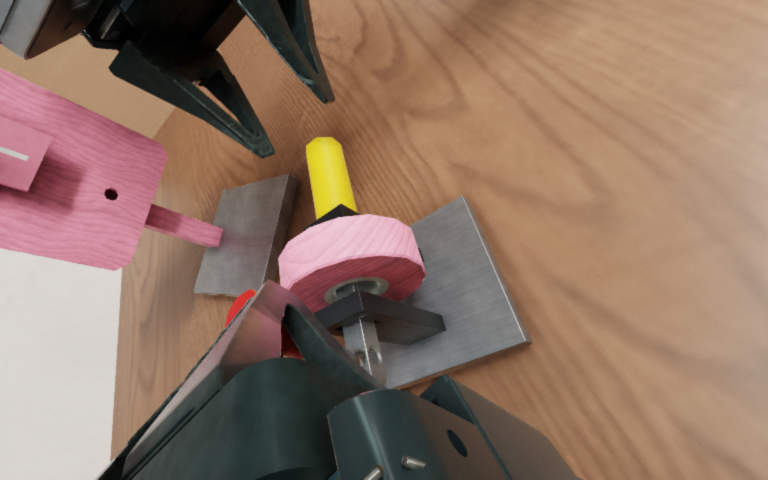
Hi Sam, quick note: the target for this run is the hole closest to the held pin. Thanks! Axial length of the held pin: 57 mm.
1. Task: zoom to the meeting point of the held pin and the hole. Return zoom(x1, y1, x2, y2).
zoom(310, 320, 410, 420)
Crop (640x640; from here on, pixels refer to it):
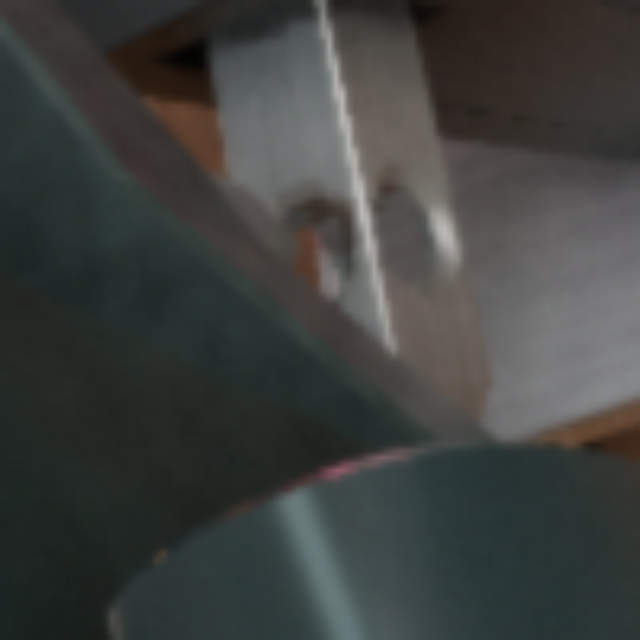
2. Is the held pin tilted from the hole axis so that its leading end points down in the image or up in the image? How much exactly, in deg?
Unclear from this view: probably between 8° down and 37° down. I'd look again from closer, or from another side.
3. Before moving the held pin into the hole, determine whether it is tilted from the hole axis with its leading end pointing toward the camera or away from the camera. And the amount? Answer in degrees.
Hard to tell from this view: somewhere between 22° toward and 7° away. I'd look again from closer, or from another side.
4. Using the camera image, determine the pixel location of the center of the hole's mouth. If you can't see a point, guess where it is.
(304, 252)
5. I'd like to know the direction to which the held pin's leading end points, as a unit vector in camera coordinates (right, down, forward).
[0.60, 0.50, 0.63]
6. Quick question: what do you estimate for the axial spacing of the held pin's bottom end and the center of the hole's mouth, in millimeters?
2.7
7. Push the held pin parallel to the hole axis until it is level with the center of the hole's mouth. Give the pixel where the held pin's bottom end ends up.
(312, 255)
